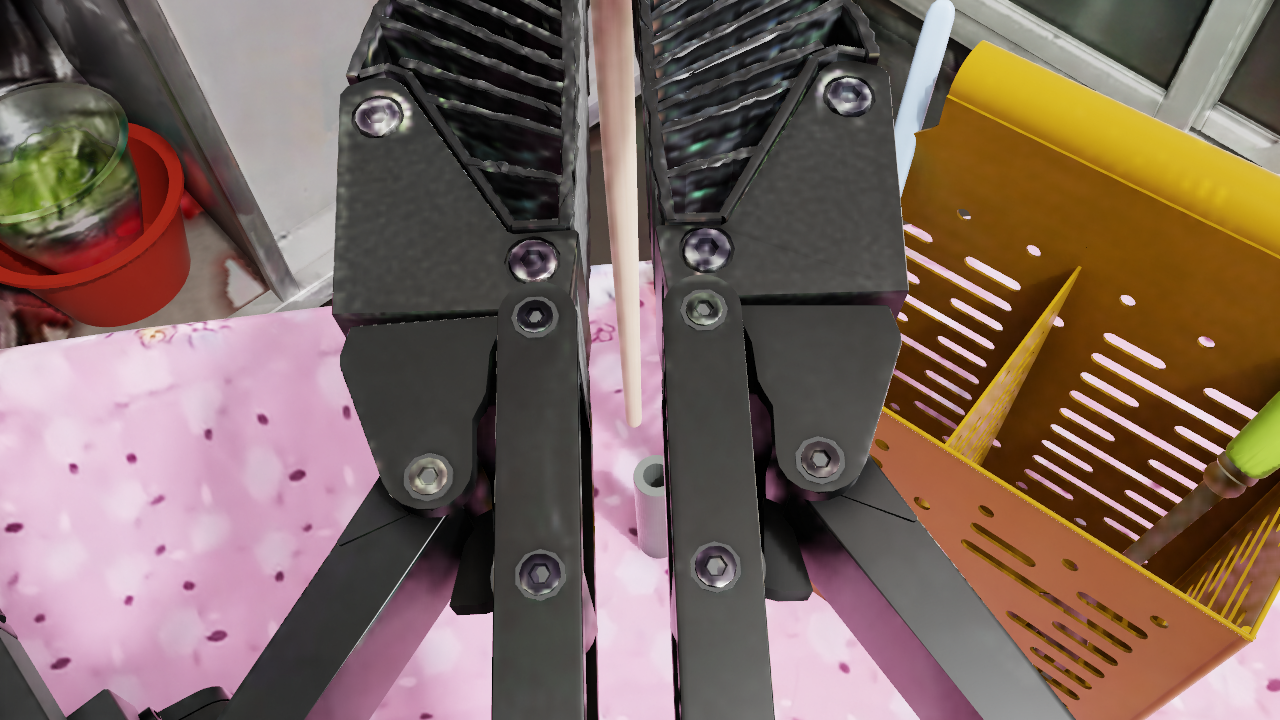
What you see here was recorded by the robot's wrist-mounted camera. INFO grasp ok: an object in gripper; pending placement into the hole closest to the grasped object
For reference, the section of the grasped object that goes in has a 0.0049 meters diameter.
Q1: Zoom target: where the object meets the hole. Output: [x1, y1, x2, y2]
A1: [550, 320, 740, 510]
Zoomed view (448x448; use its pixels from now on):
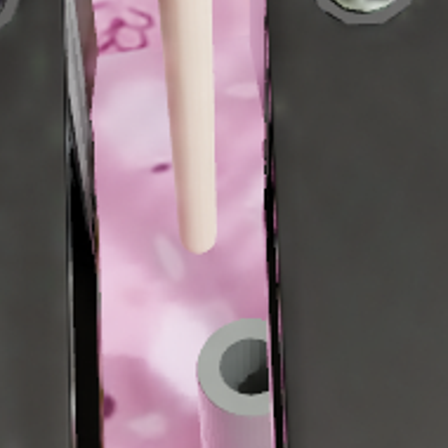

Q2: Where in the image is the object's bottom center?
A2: (197, 240)

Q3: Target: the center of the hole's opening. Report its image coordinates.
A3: (251, 366)

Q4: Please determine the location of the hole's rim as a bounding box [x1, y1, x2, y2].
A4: [219, 338, 283, 395]

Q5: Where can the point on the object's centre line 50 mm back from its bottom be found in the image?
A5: (187, 50)

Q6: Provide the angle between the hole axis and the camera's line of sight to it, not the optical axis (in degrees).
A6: 27.0°

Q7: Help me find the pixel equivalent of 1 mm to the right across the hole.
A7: 7.3

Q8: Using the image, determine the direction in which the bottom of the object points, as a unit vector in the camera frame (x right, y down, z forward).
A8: [0.02, 0.45, 0.89]

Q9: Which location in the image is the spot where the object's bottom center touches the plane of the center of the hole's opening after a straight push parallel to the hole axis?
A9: (208, 382)

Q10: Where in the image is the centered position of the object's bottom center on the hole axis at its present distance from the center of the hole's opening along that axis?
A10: (245, 223)

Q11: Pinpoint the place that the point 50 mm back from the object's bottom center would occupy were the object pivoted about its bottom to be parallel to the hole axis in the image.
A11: (181, 7)

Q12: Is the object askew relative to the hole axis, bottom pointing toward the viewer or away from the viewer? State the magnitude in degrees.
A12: away, 6.2°

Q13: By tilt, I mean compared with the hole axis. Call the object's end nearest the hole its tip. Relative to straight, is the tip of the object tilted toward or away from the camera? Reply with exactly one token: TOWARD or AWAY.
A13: AWAY

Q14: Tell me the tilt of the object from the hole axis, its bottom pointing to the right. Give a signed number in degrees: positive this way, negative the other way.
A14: -0.5

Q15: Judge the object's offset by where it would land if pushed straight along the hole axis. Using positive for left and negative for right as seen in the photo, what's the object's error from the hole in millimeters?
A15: +6.0 mm

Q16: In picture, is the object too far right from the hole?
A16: No

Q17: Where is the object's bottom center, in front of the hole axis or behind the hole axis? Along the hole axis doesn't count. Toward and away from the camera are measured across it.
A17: in front

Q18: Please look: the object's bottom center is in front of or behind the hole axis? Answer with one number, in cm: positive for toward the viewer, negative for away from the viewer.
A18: +0.20
